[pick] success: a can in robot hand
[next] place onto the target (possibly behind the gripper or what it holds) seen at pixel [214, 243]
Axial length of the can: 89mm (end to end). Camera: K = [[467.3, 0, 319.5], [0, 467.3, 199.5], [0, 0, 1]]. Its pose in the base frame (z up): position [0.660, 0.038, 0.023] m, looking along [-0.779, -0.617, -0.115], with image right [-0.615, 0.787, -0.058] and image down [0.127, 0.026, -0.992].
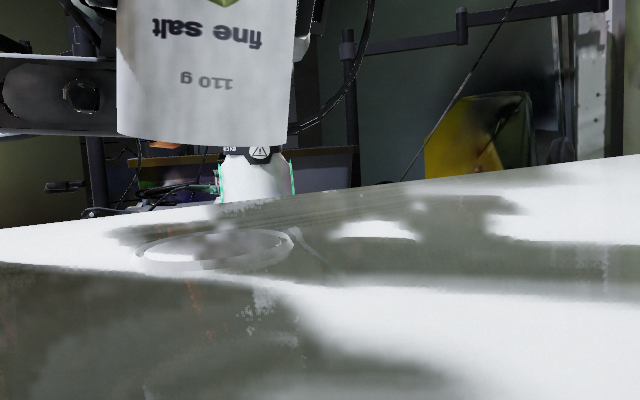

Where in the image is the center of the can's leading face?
(205, 135)
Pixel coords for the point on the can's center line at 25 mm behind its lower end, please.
(209, 29)
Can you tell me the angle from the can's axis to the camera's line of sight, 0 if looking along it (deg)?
84 deg
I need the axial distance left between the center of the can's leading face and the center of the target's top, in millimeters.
27.5 mm
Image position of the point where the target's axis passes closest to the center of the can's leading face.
(204, 135)
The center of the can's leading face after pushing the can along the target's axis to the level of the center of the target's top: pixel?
(214, 243)
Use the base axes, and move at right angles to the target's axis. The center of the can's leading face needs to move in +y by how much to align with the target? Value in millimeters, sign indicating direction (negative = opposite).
0.4
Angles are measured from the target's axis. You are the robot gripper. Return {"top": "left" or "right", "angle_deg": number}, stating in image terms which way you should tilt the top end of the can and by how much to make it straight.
{"top": "left", "angle_deg": 7}
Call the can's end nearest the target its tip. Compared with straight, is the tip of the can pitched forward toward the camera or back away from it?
The tip is pitched back away from the camera.
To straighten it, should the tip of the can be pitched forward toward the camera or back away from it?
The tip should be pitched forward toward the camera.
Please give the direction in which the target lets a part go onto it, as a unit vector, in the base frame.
[0.00, 0.00, -1.00]
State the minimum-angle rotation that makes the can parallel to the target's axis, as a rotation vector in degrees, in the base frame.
[10, 0, 0]
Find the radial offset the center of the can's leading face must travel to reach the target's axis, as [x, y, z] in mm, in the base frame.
[0.4, 0.4, 0.0]
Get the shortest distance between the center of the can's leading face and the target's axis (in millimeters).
0.5 mm
